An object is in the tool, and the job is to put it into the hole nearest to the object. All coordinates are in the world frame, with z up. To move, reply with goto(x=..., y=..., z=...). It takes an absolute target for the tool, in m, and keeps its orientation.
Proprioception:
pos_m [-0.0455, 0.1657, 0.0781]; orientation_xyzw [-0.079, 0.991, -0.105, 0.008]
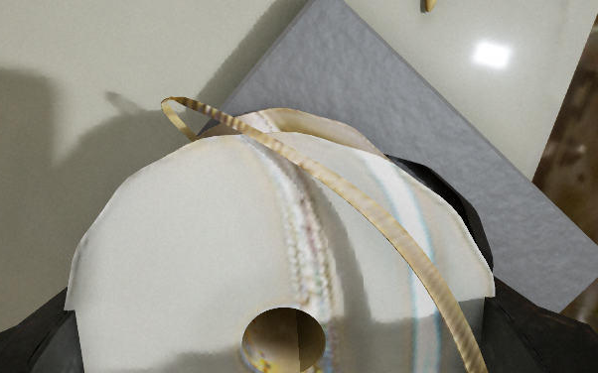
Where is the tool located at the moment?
[-0.0455, 0.1657, 0.0781]
